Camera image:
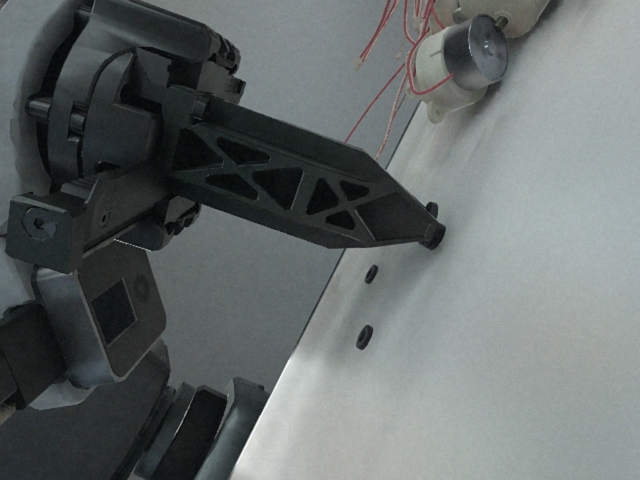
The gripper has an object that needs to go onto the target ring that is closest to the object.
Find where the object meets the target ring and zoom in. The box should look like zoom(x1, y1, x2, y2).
zoom(380, 170, 480, 270)
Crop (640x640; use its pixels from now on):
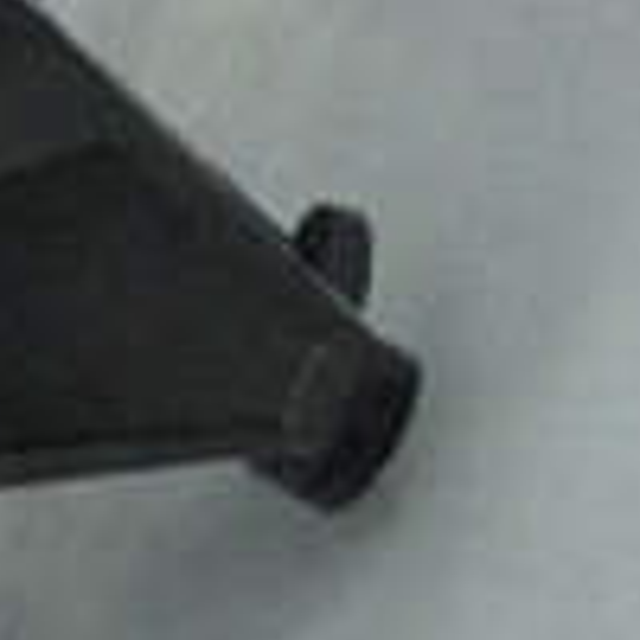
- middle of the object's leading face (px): [335, 306]
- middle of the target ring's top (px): [292, 393]
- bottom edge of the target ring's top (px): [244, 473]
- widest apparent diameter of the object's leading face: 197 px
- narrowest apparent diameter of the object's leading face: 56 px
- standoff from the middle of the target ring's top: 2.3 mm
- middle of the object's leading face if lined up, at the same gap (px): [253, 371]
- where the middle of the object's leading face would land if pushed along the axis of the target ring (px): [377, 329]
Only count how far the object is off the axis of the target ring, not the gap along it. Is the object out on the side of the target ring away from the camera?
No
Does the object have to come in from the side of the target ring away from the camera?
No
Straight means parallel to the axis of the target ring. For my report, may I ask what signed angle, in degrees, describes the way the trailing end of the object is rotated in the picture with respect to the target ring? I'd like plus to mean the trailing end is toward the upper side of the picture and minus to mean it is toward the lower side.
-14°
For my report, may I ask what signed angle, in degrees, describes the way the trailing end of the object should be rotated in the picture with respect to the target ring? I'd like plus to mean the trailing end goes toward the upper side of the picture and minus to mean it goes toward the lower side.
+14°
